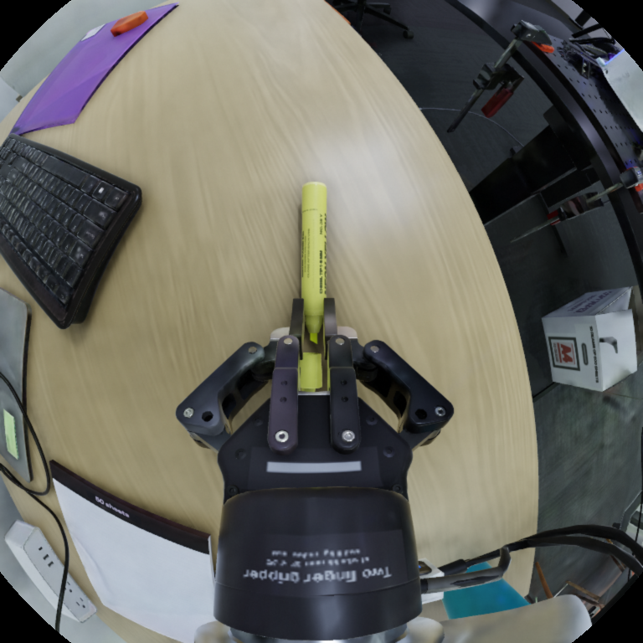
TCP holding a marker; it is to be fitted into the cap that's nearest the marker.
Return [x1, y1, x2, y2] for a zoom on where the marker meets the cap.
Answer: [270, 290, 370, 390]
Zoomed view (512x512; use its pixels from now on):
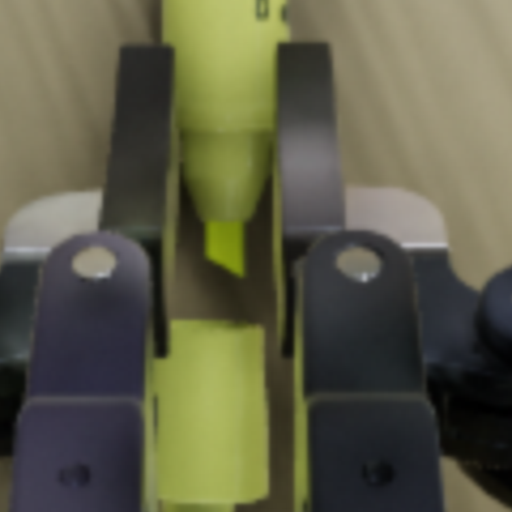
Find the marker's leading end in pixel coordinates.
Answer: [232, 275]
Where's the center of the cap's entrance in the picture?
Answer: [208, 325]
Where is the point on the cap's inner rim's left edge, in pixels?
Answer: [158, 322]
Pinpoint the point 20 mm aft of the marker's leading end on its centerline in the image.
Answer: [232, 125]
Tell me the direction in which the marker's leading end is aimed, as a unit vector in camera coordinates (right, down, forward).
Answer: [0.00, 1.00, 0.04]
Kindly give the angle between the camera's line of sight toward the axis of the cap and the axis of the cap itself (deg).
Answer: 85
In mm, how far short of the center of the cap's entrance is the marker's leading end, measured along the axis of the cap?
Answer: 6.7 mm
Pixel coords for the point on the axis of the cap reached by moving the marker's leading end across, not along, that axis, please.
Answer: [210, 275]
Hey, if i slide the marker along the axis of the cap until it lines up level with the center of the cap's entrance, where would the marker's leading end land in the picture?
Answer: [229, 324]
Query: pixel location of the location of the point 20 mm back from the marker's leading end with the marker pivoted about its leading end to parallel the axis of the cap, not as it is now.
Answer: [240, 126]
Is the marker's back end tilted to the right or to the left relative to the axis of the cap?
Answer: left
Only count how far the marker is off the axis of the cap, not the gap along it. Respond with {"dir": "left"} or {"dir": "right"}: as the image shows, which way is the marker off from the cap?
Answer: {"dir": "right"}
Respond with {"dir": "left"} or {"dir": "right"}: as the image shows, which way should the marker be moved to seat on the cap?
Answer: {"dir": "left"}
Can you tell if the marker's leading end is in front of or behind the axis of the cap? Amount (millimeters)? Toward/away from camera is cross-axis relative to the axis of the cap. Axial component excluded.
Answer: Hard to tell from this view: probably between 10.0 mm in front and 16.0 mm behind. I'd look again from closer, or from another side.
